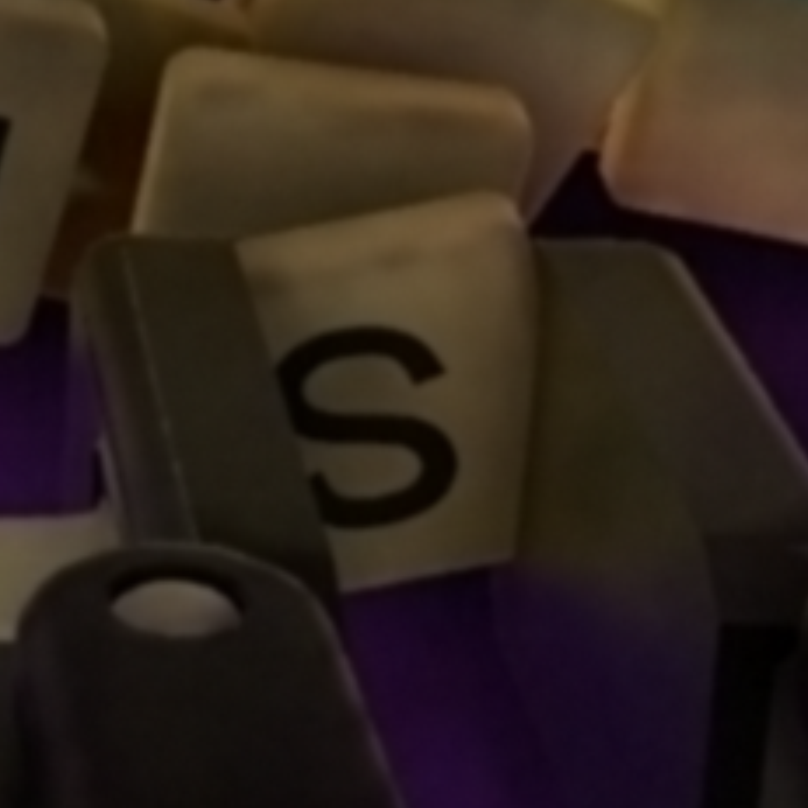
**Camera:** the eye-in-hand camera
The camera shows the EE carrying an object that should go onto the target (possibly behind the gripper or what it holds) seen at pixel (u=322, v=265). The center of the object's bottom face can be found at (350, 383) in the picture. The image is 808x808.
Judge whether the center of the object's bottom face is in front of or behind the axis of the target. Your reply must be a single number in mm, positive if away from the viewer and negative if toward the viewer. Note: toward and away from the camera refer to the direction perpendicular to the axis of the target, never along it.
3.2
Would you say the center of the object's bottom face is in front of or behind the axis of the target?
behind
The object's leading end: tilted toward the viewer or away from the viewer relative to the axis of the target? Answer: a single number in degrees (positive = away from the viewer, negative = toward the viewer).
1.2
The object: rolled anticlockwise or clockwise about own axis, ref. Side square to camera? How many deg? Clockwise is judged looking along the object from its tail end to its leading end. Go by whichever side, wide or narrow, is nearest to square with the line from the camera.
6.5° clockwise
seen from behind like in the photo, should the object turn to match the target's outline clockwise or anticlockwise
clockwise
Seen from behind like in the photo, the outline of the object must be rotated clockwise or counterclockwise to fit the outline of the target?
clockwise
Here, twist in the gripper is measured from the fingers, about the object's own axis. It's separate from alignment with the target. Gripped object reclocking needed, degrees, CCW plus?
-14.1°
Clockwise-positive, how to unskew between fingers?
+14.1°
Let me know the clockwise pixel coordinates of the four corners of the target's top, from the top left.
(176, 76), (545, 125), (461, 444), (108, 399)
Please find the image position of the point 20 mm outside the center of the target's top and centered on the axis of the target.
(380, 465)
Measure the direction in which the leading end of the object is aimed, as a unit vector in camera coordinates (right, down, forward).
[0.01, -0.40, 0.91]
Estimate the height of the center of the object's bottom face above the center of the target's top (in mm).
6.8
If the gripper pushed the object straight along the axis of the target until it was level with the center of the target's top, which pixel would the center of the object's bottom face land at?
(332, 319)
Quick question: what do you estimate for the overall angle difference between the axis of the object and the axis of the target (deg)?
1.6
